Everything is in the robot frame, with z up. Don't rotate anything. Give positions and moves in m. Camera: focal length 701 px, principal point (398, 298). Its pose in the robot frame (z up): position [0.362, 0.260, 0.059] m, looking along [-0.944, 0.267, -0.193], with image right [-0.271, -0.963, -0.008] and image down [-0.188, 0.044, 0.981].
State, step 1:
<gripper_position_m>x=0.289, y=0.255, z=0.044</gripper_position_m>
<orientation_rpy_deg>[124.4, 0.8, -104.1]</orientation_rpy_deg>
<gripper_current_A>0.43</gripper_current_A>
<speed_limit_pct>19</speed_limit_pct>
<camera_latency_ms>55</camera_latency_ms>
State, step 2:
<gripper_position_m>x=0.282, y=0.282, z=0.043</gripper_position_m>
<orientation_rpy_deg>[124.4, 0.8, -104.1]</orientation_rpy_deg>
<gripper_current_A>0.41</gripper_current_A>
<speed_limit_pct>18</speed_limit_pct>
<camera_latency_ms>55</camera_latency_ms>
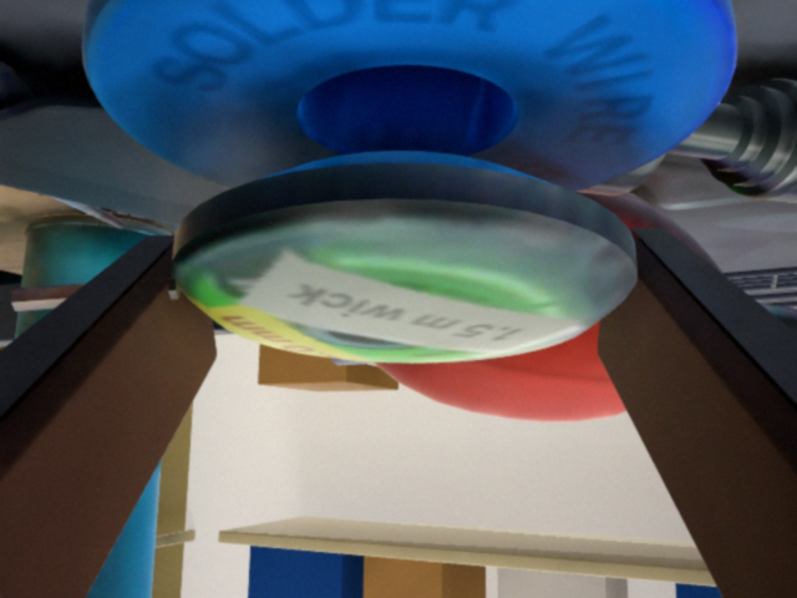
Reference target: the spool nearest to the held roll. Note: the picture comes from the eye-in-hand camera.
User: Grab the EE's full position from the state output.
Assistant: x=0.282, y=0.282, z=0.043
